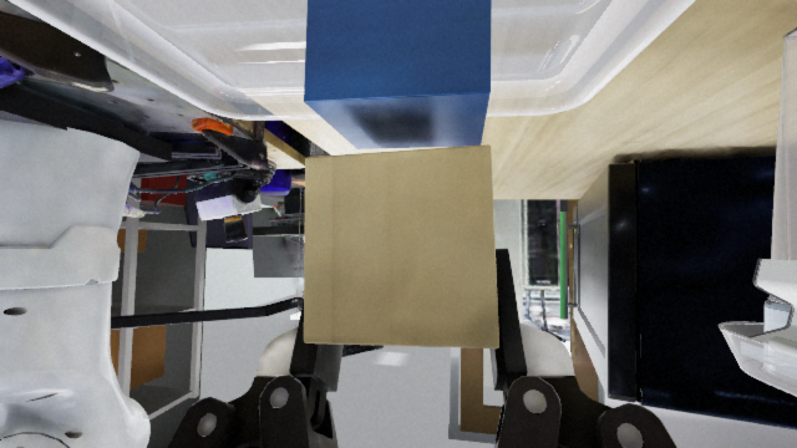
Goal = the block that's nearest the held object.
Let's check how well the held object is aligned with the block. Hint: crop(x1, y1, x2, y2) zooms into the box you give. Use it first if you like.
crop(250, 50, 590, 390)
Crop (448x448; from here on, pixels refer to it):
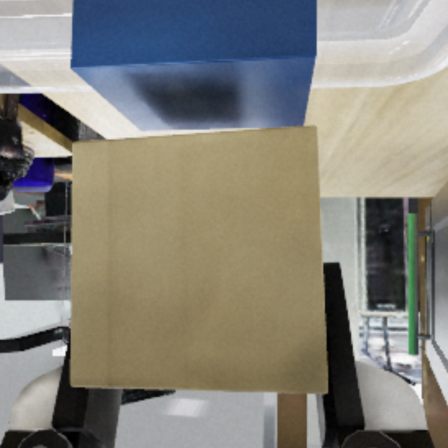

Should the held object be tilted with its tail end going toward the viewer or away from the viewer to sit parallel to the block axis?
Away

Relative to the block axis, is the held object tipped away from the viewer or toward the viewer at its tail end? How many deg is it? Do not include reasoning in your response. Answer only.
3° toward

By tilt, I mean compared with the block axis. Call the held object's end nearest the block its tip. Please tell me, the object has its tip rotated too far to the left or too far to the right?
Too far to the left.

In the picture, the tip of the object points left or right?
left

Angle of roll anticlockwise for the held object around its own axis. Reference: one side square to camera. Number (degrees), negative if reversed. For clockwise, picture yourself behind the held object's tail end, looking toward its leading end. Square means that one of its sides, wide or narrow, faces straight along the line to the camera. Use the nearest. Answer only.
+8
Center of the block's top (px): (206,103)
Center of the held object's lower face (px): (207,162)
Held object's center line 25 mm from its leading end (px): (209,260)
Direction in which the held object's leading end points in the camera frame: [-0.02, -1.00, 0.10]
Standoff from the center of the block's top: 15.9 mm
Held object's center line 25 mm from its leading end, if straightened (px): (205,260)
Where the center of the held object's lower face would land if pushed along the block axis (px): (209,101)
